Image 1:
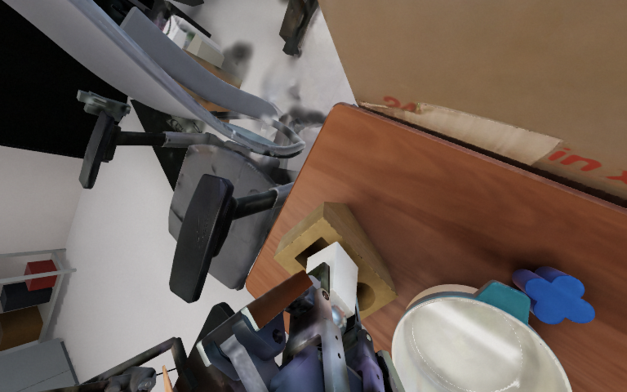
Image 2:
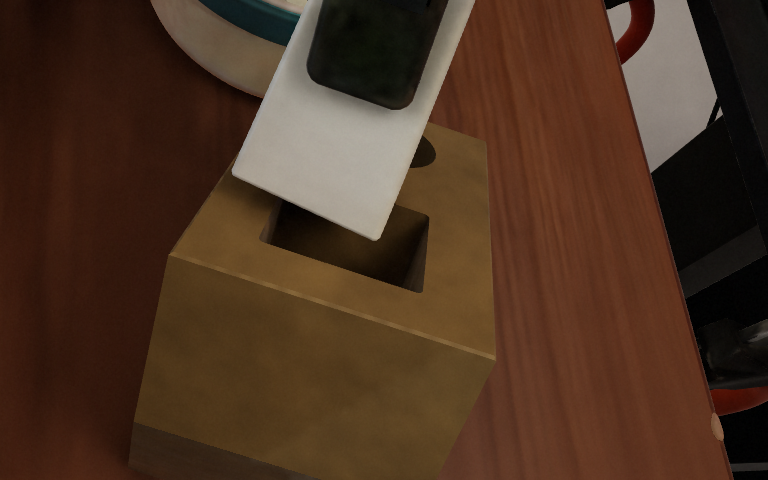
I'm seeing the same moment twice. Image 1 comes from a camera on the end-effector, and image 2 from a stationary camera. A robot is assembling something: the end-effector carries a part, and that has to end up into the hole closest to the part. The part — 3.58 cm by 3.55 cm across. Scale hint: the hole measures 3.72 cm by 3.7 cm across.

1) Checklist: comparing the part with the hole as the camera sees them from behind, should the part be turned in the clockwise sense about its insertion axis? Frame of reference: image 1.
No

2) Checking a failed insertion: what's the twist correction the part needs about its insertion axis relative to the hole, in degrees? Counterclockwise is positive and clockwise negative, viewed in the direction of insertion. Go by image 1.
6°

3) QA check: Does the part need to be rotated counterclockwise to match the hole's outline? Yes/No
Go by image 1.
Yes

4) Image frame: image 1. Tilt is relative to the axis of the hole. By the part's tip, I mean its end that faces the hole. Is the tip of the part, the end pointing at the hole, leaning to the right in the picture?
Yes

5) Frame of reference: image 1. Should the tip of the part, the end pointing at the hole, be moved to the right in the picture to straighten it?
No

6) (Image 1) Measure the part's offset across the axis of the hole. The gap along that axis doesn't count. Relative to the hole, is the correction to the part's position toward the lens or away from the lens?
Away from the lens

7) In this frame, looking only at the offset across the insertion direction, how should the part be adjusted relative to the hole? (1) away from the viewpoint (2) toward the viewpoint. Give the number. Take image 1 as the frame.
1

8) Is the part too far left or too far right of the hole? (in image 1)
right

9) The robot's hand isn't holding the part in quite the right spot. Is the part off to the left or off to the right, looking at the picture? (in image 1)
It's off to the right.

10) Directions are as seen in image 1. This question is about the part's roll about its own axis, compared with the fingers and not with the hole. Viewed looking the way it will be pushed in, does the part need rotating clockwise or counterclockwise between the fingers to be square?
counterclockwise

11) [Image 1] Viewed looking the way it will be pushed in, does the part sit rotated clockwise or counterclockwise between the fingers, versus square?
clockwise

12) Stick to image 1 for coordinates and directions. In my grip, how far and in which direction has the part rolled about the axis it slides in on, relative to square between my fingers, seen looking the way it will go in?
5° clockwise

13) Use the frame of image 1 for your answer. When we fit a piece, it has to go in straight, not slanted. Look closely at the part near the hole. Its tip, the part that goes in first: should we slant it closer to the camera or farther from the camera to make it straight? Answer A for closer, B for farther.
B
